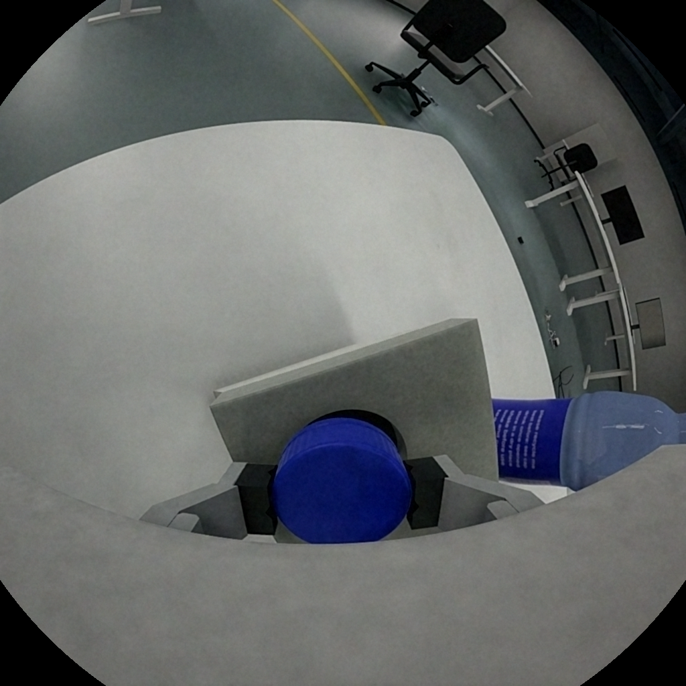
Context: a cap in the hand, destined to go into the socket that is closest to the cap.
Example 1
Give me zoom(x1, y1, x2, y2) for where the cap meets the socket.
zoom(250, 340, 490, 580)
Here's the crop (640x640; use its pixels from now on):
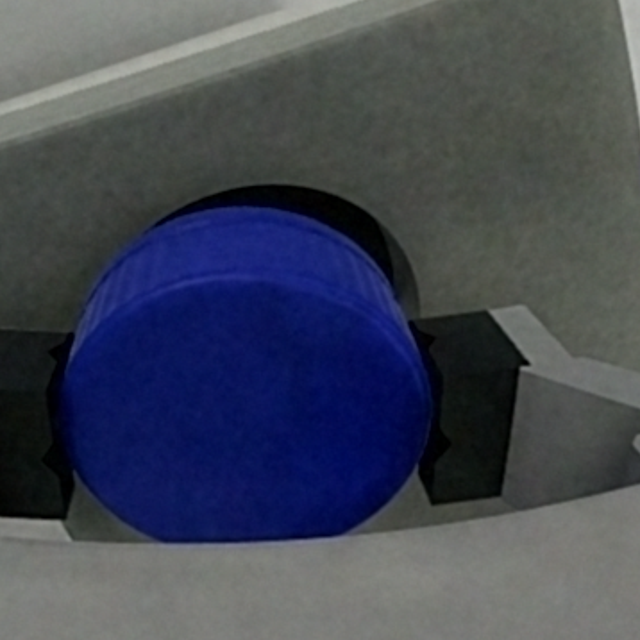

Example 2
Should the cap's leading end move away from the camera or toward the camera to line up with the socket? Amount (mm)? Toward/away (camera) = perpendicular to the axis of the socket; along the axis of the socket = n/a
Away, 2.9 mm

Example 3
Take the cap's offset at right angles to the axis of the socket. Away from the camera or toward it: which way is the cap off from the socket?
toward

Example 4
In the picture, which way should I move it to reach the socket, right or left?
right

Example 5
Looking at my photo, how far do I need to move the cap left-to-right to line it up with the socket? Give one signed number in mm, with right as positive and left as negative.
+3.1 mm

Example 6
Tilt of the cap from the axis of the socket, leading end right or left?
Right

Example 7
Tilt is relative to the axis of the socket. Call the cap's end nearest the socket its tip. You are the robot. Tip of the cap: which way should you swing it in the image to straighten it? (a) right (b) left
b

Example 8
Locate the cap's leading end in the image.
(241, 354)

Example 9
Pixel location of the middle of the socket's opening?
(262, 341)

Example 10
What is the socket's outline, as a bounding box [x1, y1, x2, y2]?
[93, 185, 420, 469]

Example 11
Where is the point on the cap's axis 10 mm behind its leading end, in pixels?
(243, 397)

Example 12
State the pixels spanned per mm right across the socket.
7.5

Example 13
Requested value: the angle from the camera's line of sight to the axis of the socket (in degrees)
31.1°

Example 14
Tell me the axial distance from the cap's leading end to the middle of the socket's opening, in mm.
6.2 mm

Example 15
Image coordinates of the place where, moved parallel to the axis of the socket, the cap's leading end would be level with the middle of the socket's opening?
(233, 331)
